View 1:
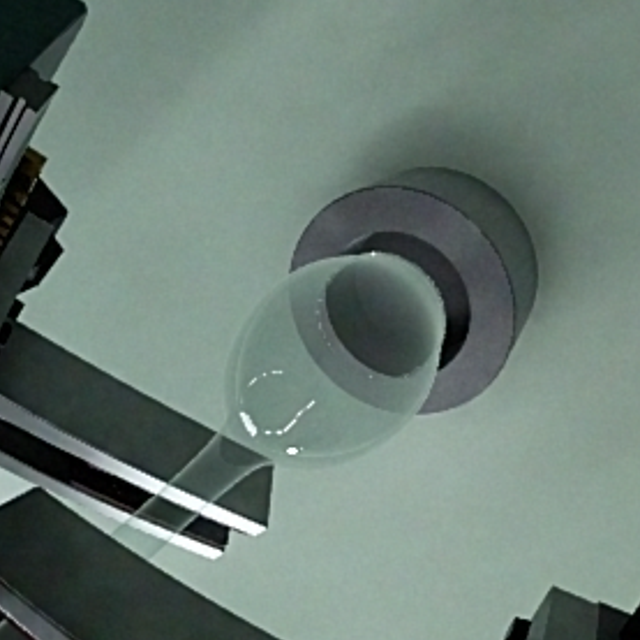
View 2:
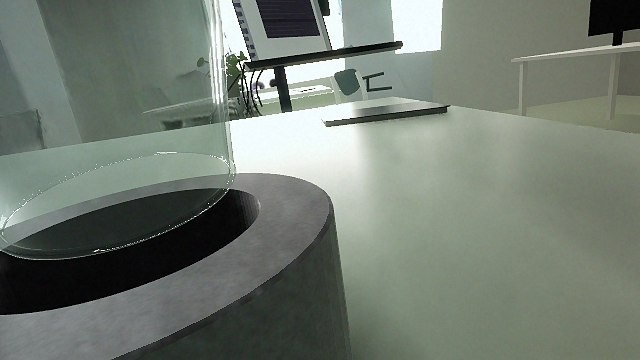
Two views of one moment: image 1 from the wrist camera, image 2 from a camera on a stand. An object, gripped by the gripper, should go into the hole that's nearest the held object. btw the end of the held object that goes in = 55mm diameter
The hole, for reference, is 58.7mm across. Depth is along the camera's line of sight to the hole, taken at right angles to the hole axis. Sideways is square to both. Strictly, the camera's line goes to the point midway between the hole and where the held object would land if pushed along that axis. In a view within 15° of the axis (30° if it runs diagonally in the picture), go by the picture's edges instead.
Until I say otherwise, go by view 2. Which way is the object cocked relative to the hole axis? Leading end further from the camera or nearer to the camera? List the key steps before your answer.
If it were straight, the object would be seen about 78° from end-on
It's seen about 68° from end-on
Its back end leans 78 - 68 = 10° nearer to the camera, so its leading end points further from the camera
Answer: further
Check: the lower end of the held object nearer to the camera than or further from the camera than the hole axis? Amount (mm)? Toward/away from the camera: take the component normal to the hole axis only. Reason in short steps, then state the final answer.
View 2: leading end at (129, 192), hole at (132, 230)
View 1: leading end at (380, 318), hole at (395, 307)
Let g be the gap along the axis, d the offset away from view 2's camera, and s the offset to the right in view 2
s ≈ 1.7 mm
In view 2 it looks 8.5 mm out along the axis: 0.95 g + 0.3 d = 8.5
In view 1 it looks 6.8 mm out along the axis: 0.48 g + 0.84 d + 0.25 s = 6.8
Solving: g = 8.0 mm, d = 3.0 mm
Answer: further, 3.0 mm
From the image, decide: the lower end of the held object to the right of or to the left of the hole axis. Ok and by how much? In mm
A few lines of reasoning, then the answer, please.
Leading end at (129, 192), hole at (132, 230)
Gap along the axis ≈ 8.0 mm
Pushed straight in, it lands at (139, 224)
Its miss has a component of 8.5 px to the right
Scale that way ≈ 4.88 px/mm
Offset = 8.5 / 4.88 = 1.7 mm
Answer: right, 1.7 mm
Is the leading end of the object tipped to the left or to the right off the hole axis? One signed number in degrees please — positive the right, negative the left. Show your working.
Leading end at (129, 192)
30 mm back along its center line: (79, 56)
If it were straight, that would be at (88, 56)
The difference has a component of 8.7 px to the left
At about 5.8 px/mm, that's 8.7 / 5.8 = 1.5 mm
Its back end leans asin(1.5 / 30) = 3° that way, so its leading end points to the right
Answer: 3
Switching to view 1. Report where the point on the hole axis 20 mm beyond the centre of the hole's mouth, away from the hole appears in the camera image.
(374, 326)
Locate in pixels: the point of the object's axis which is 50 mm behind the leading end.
(336, 357)
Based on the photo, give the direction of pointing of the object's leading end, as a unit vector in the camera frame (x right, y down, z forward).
[0.27, -0.18, 0.95]
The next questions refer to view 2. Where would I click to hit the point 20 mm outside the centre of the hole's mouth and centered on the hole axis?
(105, 144)
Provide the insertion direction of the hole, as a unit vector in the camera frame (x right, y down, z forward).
[0.13, 0.95, 0.28]
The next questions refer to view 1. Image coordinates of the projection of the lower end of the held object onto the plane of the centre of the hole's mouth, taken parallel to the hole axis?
(388, 311)
